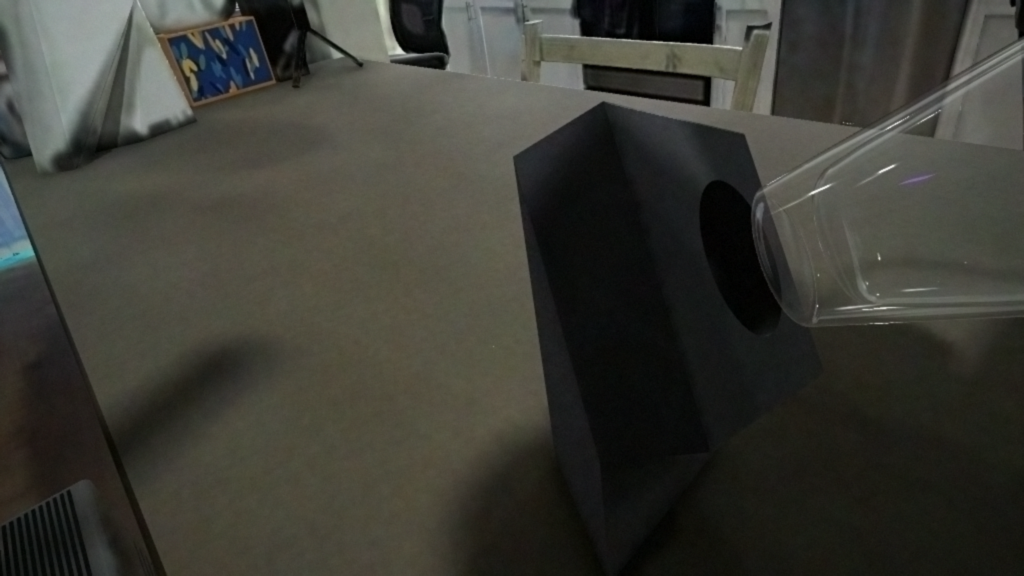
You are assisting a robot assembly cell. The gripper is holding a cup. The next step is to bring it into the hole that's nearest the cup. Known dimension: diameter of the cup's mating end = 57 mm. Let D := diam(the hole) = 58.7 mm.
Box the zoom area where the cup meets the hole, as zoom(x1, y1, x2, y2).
zoom(514, 0, 1024, 510)
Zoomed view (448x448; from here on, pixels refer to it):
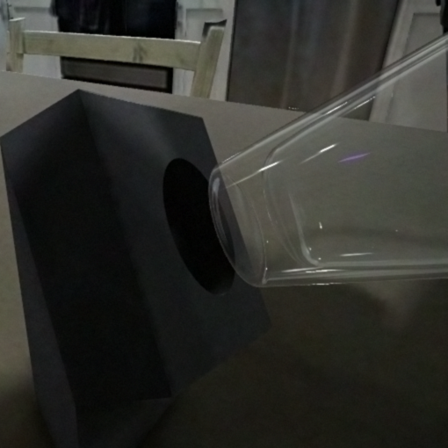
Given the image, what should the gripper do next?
Move the cup 4.2 mm toward the top of the picture and 0.7 mm nearer to the camera. Then slide it straight in.
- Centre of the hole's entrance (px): [201, 225]
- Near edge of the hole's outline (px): [171, 234]
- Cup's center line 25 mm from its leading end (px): [307, 204]
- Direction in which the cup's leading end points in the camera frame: [-0.68, 0.26, 0.69]
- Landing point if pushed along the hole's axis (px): [205, 234]
